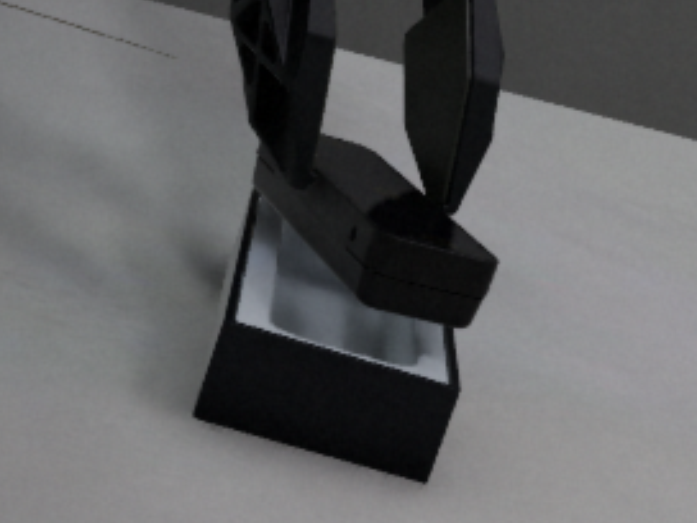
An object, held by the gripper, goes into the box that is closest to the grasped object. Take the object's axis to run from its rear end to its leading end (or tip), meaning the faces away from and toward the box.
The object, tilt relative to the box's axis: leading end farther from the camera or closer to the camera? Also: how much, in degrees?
3 deg closer
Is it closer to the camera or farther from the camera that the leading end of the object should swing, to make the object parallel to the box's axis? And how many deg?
3 deg farther
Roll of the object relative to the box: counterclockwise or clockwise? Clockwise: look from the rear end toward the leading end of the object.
counterclockwise
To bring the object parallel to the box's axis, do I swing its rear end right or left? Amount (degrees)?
0 deg
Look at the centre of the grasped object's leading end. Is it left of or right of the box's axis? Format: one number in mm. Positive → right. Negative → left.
-0.5
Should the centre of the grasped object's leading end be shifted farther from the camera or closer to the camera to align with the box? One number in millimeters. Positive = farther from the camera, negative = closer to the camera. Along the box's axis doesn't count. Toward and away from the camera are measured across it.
+0.4
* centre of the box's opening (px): (347, 276)
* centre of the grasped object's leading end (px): (352, 253)
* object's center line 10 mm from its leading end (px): (367, 210)
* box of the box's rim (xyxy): [262, 204, 427, 364]
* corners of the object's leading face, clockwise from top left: (246, 182), (347, 209), (474, 334), (359, 308)
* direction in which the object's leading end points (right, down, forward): [-0.35, 0.92, 0.18]
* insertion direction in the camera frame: [-0.35, 0.91, 0.23]
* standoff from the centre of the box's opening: 5.2 mm
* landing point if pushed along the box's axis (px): (345, 276)
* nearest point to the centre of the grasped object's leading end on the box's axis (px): (355, 254)
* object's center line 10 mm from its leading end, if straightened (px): (367, 210)
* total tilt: 3 deg
